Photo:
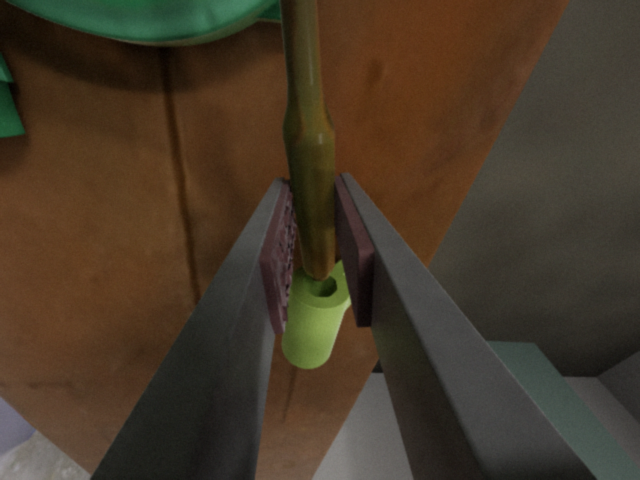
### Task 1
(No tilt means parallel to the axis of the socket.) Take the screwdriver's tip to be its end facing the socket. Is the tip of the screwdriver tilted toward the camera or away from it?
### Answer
away
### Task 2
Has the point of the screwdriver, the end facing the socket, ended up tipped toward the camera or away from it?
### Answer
Away from it
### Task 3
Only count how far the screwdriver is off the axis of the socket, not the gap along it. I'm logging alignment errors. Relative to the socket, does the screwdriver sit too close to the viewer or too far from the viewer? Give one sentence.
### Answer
It sits too far from the viewer.
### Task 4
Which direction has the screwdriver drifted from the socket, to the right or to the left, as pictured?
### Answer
It has drifted to the left.
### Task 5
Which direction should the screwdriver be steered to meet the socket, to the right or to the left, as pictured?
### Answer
It should be steered to the right.
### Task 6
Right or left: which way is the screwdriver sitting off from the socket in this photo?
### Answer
left
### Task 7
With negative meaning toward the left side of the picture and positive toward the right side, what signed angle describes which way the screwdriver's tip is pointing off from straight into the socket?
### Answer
+10°
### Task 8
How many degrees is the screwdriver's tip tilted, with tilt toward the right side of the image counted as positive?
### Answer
10°
